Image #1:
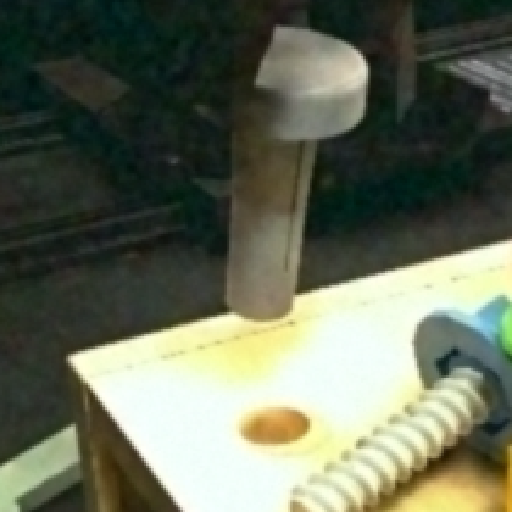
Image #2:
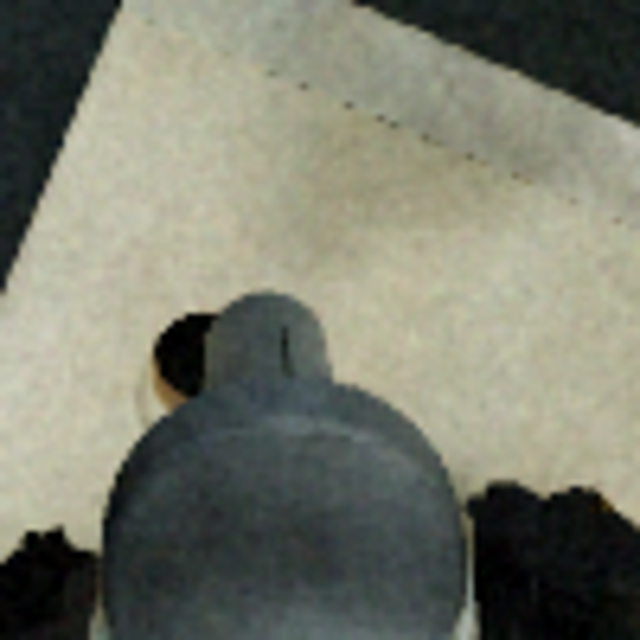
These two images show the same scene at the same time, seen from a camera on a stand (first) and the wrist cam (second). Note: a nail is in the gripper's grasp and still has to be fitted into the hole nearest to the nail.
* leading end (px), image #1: (259, 303)
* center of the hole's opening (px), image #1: (273, 425)
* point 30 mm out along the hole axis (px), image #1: (266, 296)
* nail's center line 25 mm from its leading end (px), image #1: (269, 197)
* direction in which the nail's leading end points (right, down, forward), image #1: [-0.07, 0.84, 0.54]
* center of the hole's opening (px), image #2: (207, 368)
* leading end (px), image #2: (265, 345)
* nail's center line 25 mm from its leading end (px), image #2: (273, 440)
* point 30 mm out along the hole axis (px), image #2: (205, 434)
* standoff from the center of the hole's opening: 23.0 mm
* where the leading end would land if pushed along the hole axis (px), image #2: (261, 304)
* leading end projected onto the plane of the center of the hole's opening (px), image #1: (264, 398)

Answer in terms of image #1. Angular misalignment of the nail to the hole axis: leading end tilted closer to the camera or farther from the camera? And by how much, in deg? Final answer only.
6° farther

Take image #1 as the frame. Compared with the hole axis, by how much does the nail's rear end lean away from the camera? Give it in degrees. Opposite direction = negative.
-6

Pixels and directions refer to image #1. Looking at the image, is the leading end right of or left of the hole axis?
left

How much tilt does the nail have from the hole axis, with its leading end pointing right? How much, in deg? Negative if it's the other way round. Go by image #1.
-7

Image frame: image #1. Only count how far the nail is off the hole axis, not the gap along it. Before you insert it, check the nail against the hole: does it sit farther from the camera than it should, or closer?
Farther

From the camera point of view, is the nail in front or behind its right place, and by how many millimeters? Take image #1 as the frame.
Behind, 11.0 mm

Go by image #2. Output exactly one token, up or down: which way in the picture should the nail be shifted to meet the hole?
down
